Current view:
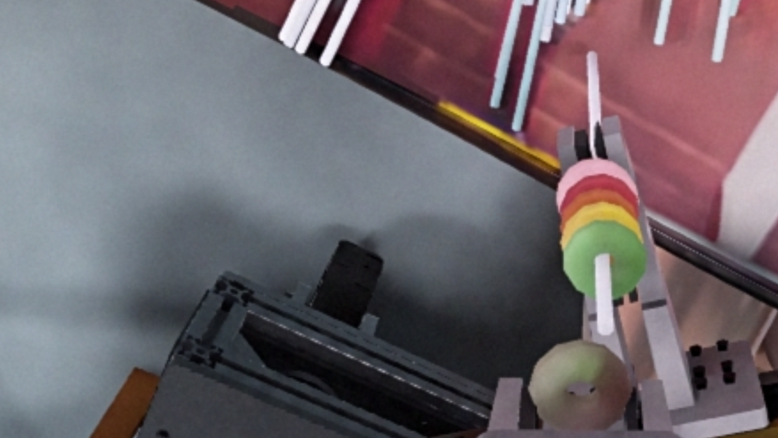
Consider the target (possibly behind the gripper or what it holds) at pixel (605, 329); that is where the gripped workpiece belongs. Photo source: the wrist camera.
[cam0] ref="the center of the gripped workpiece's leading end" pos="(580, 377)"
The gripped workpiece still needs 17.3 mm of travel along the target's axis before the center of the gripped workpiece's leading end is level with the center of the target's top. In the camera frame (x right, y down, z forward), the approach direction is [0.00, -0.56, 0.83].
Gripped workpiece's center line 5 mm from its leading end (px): (580, 392)
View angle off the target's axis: 29 degrees
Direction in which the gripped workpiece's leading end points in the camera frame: [0.00, -0.56, 0.83]
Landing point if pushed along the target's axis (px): (581, 330)
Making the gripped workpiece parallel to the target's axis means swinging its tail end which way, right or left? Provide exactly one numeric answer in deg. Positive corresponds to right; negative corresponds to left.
0
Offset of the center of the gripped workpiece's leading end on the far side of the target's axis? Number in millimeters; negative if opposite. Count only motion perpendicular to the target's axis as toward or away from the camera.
0
